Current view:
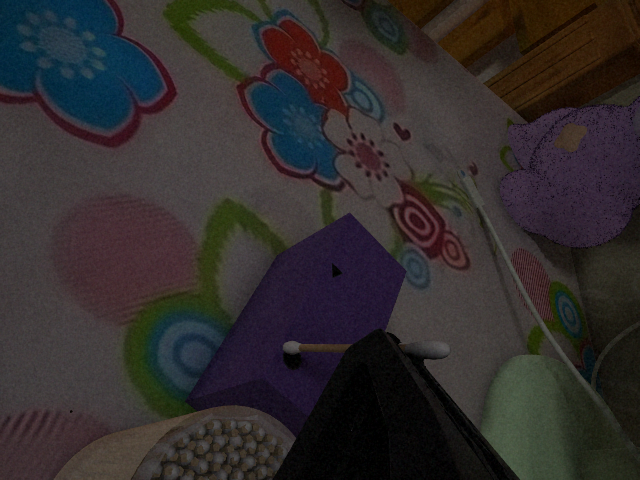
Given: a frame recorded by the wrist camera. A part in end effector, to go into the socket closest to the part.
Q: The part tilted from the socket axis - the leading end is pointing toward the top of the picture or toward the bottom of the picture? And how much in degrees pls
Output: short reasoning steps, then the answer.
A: Leading end at [285, 347]
50 mm back along its center line: [393, 349]
If it were straight, that would be at [404, 304]
The difference has a component of 38.6 px toward the bottom of the picture
At about 4.28 px/mm, that's 38.6 / 4.28 = 9.0 mm
Its tail end leans asin(9.0 / 50) = 10° that way, so its leading end points toward the top of the picture
=> up, 10°

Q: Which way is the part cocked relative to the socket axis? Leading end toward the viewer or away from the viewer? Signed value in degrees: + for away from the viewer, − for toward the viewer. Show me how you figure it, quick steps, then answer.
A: Leading end at [285, 347]
50 mm back along its center line: [393, 349]
If it were straight, that would be at [404, 304]
The difference has a component of 21.2 px toward the viewer
At about 2.66 px/mm, that's 21.2 / 2.66 = 8.0 mm
Its tail end leans asin(8.0 / 50) = 9° that way, so its leading end points away from the viewer
=> 9

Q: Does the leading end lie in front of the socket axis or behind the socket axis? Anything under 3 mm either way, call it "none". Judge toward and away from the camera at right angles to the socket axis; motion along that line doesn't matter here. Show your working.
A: Leading end at [285, 347], socket at [292, 358]
Gap along the axis ≈ 4.9 mm
Pushed straight in, it lands at [276, 350]
Its miss has a component of 13.0 px toward the viewer
Scale that way ≈ 2.47 px/mm
Offset = 13.0 / 2.47 = 5.3 mm
=> in front
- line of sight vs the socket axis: 38°
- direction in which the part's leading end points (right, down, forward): [-0.56, 0.16, 0.81]
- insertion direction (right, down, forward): [-0.63, 0.36, 0.69]
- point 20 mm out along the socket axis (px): [332, 345]
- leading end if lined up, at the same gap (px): [301, 355]
